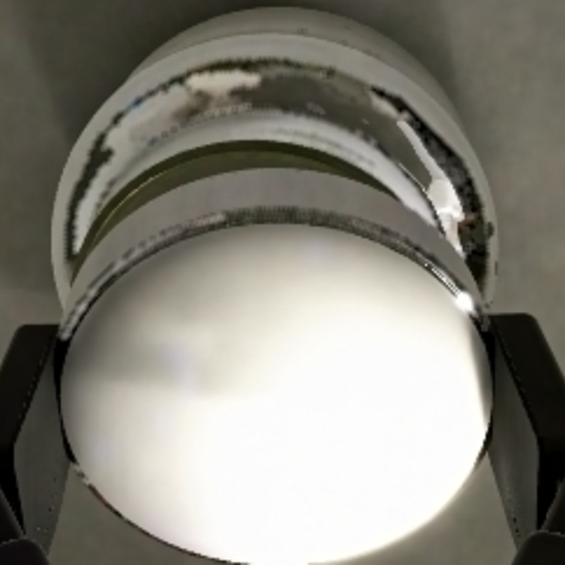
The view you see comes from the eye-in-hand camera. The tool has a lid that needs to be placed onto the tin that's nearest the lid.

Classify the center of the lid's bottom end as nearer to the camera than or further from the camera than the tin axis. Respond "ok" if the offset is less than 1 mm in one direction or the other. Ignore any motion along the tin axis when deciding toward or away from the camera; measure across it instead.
ok

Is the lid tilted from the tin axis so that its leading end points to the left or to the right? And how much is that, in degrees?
left, 7 deg

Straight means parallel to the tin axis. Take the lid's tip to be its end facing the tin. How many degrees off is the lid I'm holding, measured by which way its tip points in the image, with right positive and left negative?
-7°

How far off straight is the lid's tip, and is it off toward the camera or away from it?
8°, toward the camera

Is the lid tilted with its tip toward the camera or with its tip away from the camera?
It's tilted 8° with its tip toward the camera.

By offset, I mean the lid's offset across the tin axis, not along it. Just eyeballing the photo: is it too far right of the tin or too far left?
It's too far right.
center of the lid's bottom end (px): (271, 355)
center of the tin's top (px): (256, 326)
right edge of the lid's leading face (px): (482, 377)
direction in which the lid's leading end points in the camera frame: [0.04, -0.48, 0.88]
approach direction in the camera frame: [0.14, -0.34, 0.93]
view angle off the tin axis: 27 deg
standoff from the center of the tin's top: 0.85 cm
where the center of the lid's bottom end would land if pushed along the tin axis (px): (275, 330)
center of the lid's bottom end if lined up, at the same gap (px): (252, 351)
